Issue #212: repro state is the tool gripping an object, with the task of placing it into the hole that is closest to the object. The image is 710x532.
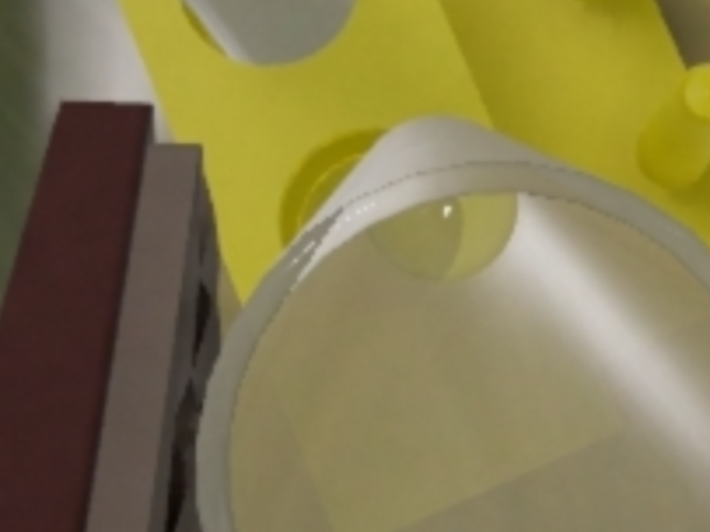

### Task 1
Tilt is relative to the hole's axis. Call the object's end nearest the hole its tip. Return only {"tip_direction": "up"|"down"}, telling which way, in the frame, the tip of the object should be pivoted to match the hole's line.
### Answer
{"tip_direction": "down"}
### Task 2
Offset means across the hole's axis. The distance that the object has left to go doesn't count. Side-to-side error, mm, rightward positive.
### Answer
8.1 mm
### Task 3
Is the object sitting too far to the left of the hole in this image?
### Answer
No
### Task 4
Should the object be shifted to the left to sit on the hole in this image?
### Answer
Yes
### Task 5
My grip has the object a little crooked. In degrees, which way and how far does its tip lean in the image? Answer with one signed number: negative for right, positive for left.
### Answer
2°
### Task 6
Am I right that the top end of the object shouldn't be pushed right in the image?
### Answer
Yes
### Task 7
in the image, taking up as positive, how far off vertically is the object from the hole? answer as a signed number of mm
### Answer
+2.3 mm
